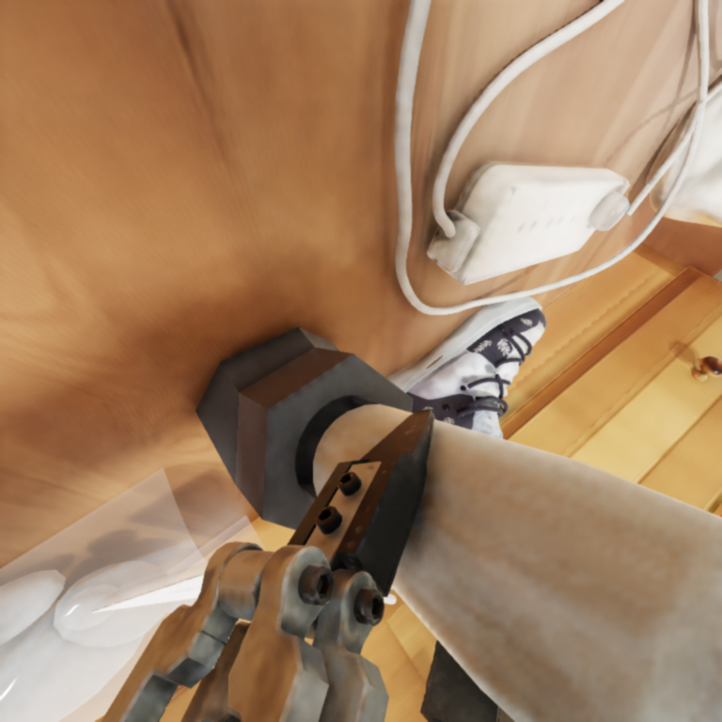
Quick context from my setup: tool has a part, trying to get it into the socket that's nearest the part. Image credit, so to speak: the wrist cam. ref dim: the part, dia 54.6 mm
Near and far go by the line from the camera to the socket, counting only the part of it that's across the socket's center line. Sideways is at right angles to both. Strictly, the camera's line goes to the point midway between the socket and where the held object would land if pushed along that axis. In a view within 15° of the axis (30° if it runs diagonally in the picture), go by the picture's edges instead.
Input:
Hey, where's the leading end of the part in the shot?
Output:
x=366, y=462
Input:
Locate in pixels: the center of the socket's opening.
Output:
x=347, y=451
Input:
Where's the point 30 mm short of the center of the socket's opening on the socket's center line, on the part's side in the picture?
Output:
x=386, y=473
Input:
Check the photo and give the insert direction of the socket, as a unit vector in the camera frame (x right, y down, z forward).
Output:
[-0.58, -0.11, 0.81]
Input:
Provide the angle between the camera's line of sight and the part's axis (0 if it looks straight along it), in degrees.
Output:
32.6°
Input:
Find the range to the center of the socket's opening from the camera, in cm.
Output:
18.1 cm
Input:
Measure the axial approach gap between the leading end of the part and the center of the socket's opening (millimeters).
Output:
15 mm
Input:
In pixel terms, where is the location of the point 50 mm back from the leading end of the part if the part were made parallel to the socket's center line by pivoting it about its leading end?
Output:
x=452, y=510
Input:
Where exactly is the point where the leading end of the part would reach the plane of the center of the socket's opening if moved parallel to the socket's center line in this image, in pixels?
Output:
x=349, y=452
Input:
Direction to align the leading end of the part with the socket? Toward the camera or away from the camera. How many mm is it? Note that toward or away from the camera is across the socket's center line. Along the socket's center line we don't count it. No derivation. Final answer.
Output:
toward, 1 mm
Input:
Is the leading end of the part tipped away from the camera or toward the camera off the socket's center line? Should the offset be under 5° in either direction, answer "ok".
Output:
away
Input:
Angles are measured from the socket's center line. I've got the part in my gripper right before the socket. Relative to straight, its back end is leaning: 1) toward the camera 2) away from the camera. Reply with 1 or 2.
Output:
1
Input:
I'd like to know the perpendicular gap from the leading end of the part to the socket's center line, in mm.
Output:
1 mm
